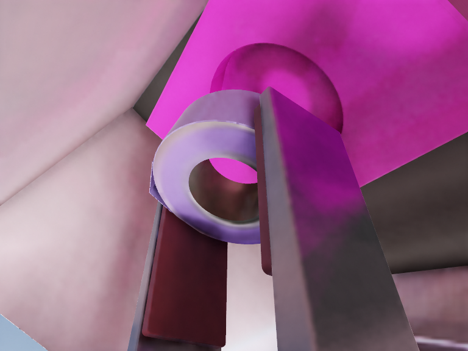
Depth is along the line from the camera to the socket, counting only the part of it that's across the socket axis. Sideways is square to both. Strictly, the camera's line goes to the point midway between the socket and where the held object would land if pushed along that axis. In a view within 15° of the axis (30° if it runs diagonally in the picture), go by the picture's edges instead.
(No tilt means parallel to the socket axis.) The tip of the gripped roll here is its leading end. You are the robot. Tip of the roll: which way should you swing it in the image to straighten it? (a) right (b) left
a
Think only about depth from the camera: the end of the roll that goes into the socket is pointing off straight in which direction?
Away from the camera
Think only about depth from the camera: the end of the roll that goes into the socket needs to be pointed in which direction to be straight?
Toward the camera
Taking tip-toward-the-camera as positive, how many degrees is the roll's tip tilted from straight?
-11 degrees
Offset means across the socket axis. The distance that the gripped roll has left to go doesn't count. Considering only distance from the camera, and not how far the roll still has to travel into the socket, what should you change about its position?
Move it closer to the camera
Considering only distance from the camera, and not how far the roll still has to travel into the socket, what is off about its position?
It is too far from the camera
